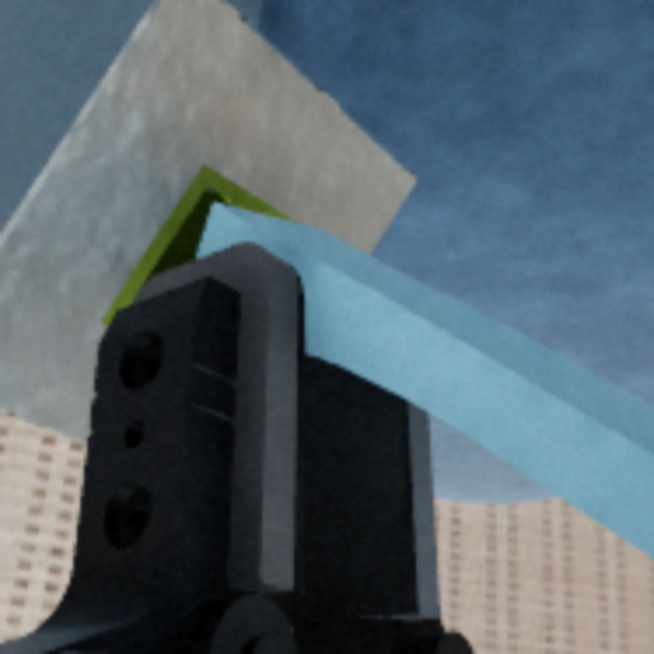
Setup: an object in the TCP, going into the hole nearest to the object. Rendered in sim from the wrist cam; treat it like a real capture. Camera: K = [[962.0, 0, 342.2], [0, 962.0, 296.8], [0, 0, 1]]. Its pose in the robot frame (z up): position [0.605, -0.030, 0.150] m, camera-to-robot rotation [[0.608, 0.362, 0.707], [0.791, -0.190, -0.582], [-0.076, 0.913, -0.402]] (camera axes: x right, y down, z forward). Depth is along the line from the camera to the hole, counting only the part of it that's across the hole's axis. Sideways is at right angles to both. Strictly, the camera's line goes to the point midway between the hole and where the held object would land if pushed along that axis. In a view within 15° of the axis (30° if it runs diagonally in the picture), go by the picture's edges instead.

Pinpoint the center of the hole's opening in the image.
(223, 282)
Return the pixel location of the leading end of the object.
(247, 278)
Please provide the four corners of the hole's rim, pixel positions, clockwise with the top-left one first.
(212, 177), (314, 251), (233, 377), (120, 319)
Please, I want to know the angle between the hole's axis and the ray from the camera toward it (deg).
38.5
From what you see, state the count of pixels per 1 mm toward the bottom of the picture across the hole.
6.8
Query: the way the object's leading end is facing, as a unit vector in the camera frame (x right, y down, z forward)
[-0.63, -0.35, 0.70]
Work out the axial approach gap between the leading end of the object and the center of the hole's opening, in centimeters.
1.18
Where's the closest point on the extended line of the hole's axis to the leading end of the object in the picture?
(267, 312)
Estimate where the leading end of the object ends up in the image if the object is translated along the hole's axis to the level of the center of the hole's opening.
(202, 249)
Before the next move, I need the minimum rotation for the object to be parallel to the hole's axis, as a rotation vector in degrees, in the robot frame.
[1, -1, 1]
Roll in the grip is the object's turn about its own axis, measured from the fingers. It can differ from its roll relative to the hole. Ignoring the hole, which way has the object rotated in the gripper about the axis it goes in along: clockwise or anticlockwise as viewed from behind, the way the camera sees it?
anticlockwise
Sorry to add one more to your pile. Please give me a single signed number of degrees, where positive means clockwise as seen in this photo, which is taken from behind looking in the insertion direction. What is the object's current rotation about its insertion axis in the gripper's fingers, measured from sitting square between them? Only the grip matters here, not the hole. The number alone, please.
-11.2
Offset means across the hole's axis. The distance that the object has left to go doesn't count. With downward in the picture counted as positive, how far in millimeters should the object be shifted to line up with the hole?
+2.3 mm
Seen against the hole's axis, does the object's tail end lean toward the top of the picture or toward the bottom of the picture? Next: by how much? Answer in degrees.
1.5° up
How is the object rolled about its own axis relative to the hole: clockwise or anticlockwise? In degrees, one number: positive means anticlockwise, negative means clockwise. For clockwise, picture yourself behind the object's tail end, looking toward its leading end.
13.7
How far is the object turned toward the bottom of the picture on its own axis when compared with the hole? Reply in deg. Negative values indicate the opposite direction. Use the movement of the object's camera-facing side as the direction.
13.7
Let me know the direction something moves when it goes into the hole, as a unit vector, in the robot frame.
[0.00, -0.82, -0.57]
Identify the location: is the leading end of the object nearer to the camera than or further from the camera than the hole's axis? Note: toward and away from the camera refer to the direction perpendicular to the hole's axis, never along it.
nearer
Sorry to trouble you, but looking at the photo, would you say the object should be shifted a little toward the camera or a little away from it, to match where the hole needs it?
away
